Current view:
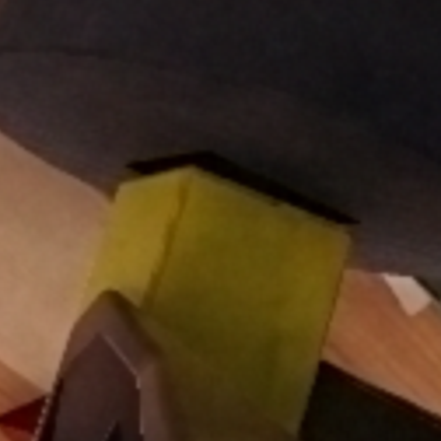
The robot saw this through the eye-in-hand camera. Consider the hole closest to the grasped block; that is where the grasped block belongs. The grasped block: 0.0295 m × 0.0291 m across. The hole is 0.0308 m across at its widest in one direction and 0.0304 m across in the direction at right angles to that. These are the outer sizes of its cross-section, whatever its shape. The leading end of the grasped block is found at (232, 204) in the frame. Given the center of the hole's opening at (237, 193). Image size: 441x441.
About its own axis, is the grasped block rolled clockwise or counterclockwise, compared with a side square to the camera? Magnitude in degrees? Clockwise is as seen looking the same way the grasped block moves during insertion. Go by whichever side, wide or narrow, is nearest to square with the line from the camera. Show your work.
Across its leading end, its midline runs from (150, 171) to (306, 232)
Square to the camera, that would run from (144, 177) to (320, 229)
So it's rolled about 25° clockwise
Final answer: clockwise, 25°

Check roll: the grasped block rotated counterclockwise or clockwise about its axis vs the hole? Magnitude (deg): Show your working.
Across its leading end, its midline runs from (150, 171) to (306, 232)
Matched to the hole, that would run from (153, 170) to (302, 232)
So it's rolled about 5° counterclockwise
Final answer: counterclockwise, 5°

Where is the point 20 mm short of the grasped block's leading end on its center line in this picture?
(194, 325)

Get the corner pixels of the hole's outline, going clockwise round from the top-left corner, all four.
(121, 164), (208, 150), (364, 223), (258, 225)

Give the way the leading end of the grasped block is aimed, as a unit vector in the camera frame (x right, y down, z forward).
[0.30, -0.89, 0.35]

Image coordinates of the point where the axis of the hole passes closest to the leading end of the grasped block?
(232, 210)
